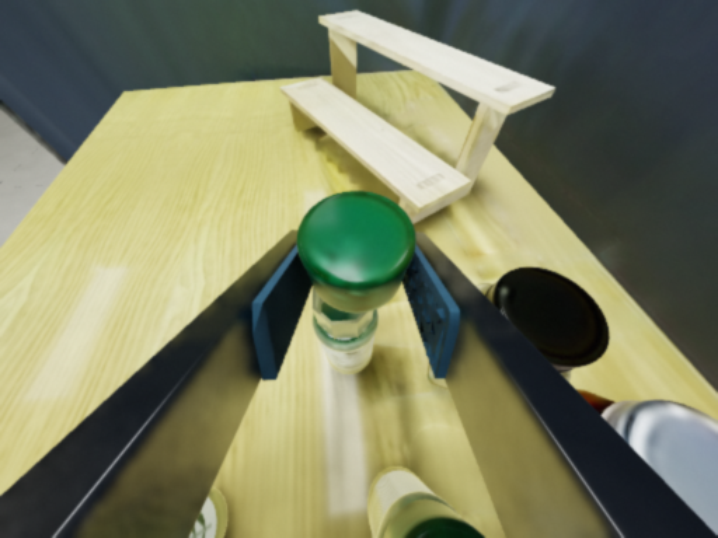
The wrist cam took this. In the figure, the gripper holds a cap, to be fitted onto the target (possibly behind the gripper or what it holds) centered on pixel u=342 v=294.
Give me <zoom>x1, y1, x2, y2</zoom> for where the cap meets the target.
<zoom>250, 190, 410, 350</zoom>
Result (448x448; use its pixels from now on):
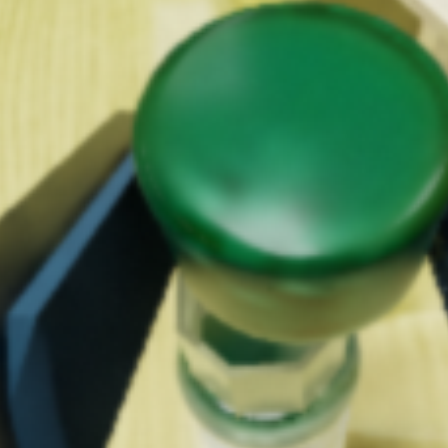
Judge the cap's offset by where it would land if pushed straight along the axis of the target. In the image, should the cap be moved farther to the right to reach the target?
No
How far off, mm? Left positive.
-6.3 mm
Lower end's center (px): (300, 220)
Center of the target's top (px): (260, 291)
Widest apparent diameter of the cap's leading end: 257 px
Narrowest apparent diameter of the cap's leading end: 227 px
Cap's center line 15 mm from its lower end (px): (299, 158)
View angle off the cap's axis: 28°
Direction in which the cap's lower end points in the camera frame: [0.00, 0.47, 0.88]
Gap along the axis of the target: 19.9 mm
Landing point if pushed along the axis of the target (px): (300, 288)
